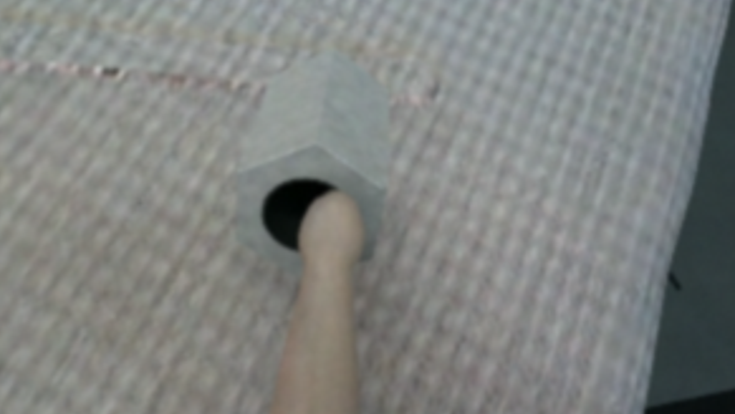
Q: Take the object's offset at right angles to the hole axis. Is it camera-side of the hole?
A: Yes.

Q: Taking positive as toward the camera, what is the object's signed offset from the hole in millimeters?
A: +6.6 mm

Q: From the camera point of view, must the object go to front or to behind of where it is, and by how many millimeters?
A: To behind, 6.6 mm

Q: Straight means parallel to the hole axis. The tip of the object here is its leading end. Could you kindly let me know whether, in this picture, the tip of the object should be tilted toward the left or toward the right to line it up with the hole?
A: The tip should be tilted toward the right.

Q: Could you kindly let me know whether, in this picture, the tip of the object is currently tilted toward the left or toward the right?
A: The tip is tilted toward the left.

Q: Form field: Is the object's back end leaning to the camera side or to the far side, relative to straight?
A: The back end leans 14° to the far side.

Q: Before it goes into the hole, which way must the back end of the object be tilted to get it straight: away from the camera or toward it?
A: The back end must be tilted 14° toward the camera.

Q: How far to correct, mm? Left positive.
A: 5.6 mm

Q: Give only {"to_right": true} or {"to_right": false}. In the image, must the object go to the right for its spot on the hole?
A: {"to_right": false}
